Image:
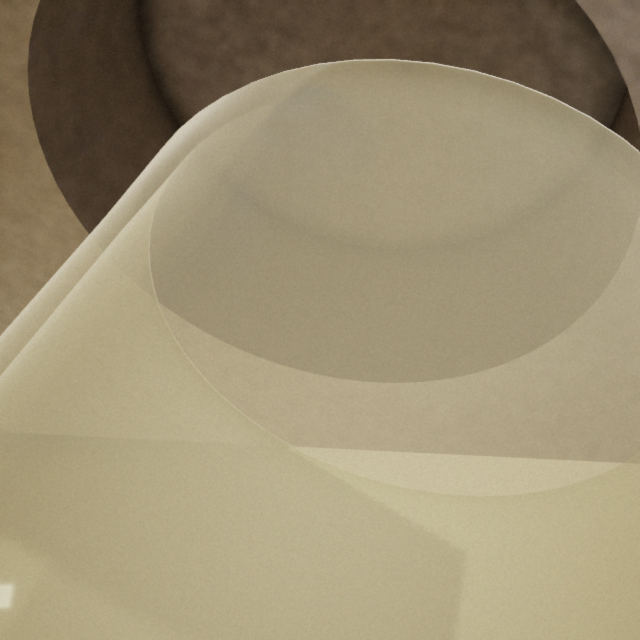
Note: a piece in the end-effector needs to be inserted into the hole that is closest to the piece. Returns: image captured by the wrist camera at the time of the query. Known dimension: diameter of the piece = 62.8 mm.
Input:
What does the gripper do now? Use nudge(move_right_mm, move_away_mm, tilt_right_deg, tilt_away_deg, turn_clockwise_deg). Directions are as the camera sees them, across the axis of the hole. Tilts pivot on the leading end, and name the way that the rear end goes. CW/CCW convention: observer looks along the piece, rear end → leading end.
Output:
nudge(-13.5, -5.9, 3, 5, 0)
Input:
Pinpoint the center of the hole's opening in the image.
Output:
(312, 207)
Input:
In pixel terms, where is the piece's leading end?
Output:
(398, 338)
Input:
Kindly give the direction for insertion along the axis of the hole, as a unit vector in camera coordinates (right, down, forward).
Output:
[0.26, -0.75, 0.60]
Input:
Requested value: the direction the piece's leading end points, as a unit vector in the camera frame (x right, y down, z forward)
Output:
[0.30, -0.69, 0.66]
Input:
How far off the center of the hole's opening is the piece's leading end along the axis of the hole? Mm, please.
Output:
9.5 mm
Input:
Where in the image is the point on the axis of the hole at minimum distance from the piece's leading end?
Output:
(288, 267)
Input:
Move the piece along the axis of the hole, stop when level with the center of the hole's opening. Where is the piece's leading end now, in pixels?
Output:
(413, 276)
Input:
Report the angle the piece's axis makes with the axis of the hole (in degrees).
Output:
6
